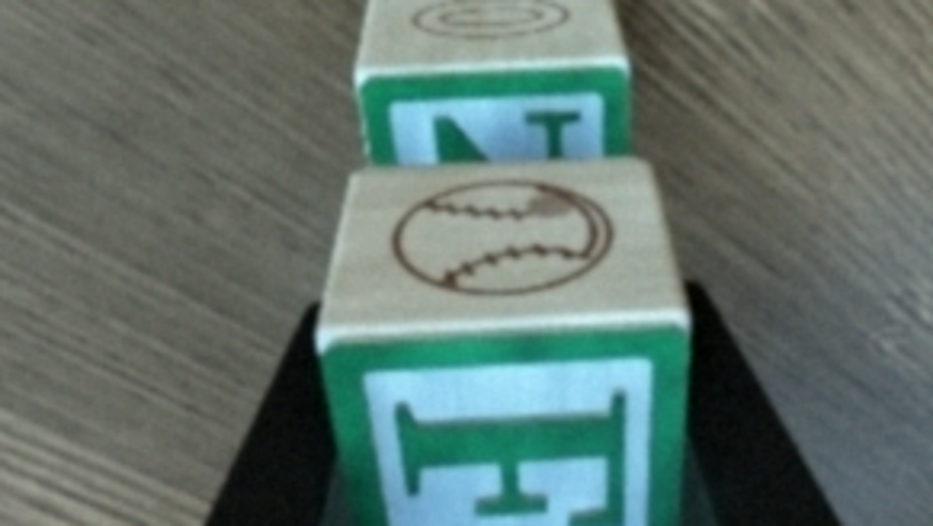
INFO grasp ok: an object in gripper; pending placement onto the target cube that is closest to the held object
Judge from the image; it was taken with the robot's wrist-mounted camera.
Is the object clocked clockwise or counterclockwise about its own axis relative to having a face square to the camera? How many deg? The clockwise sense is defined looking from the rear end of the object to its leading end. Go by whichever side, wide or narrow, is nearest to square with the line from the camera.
counterclockwise, 2°
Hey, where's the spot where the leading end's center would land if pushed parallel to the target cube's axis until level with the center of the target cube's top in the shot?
[507, 219]
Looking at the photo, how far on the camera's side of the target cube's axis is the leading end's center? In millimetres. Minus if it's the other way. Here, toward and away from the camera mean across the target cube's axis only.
-3.7
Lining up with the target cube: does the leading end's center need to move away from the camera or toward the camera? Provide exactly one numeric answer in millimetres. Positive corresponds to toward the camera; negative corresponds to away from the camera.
3.7
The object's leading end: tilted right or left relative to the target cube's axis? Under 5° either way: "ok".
ok
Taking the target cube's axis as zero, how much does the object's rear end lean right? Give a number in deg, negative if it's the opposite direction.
-1
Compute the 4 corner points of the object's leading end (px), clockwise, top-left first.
[354, 164], [648, 154], [642, 379], [390, 393]
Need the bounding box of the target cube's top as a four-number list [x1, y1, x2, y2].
[355, 66, 628, 302]
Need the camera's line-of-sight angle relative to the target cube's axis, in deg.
30°
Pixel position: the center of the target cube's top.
[503, 191]
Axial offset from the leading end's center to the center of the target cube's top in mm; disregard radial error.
12.7 mm
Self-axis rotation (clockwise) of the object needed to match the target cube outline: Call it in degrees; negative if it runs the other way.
-1
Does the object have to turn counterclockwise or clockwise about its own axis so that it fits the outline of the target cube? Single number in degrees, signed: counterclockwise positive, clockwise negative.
1
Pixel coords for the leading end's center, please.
[510, 281]
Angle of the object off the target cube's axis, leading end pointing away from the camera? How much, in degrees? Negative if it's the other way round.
1
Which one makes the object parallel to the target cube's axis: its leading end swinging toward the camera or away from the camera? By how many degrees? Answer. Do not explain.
toward, 1°
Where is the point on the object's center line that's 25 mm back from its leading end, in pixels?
[514, 436]
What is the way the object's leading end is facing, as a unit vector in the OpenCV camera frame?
[-0.10, -0.60, 0.79]
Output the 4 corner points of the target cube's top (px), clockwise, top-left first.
[355, 79], [628, 66], [628, 286], [392, 302]
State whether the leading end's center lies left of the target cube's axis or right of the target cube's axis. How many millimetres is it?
right, 0.3 mm
